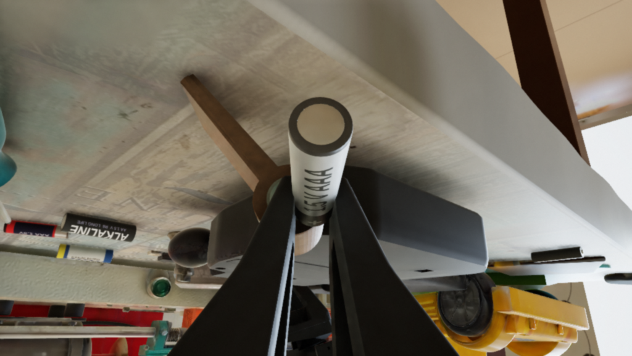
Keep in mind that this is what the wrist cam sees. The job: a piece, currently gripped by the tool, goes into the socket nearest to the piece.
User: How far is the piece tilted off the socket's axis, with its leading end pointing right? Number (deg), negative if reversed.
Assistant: 0
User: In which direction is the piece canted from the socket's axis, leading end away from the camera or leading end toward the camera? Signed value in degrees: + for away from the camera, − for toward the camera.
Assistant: -1
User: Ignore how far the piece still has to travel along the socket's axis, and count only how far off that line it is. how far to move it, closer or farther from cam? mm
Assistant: farther, 5.4 mm
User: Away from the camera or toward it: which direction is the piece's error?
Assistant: Toward the camera.
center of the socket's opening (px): x=290, y=198
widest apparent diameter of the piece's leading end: 38 px
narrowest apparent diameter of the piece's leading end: 36 px
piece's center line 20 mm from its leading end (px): x=315, y=181
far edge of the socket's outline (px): x=289, y=179
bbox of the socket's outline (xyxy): [269, 179, 310, 218]
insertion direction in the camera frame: [-0.03, 0.37, 0.93]
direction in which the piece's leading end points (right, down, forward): [-0.03, 0.38, 0.92]
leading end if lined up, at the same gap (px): x=289, y=190
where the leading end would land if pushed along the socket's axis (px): x=312, y=216
